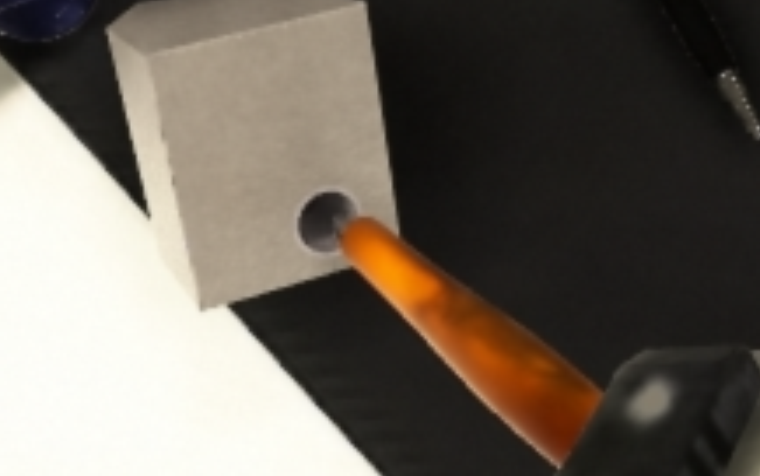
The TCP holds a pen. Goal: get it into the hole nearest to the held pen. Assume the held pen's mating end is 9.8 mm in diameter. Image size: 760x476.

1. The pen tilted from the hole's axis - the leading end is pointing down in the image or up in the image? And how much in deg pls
Down, 2°

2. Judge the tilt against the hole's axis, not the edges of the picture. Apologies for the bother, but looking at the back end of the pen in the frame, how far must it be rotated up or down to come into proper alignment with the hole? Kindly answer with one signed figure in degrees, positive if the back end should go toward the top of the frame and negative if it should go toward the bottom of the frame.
-2°

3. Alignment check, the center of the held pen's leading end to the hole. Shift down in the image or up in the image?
Down

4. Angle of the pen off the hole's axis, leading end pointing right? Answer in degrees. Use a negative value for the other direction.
+4

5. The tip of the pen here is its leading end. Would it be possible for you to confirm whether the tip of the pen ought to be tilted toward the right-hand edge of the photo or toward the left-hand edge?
It ought to be tilted toward the left-hand edge.

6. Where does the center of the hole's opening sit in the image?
(328, 222)

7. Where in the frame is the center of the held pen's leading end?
(338, 218)

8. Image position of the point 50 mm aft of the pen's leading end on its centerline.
(420, 290)

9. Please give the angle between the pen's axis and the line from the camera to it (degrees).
22°

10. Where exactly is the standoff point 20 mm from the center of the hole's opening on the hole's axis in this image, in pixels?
(363, 250)

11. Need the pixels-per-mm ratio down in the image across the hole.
4.5

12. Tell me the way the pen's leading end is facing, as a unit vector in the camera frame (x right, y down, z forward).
[-0.28, -0.31, 0.91]

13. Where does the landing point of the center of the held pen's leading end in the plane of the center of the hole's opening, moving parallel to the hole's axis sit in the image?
(333, 214)

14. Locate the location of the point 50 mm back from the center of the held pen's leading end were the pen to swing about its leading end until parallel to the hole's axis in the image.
(440, 298)
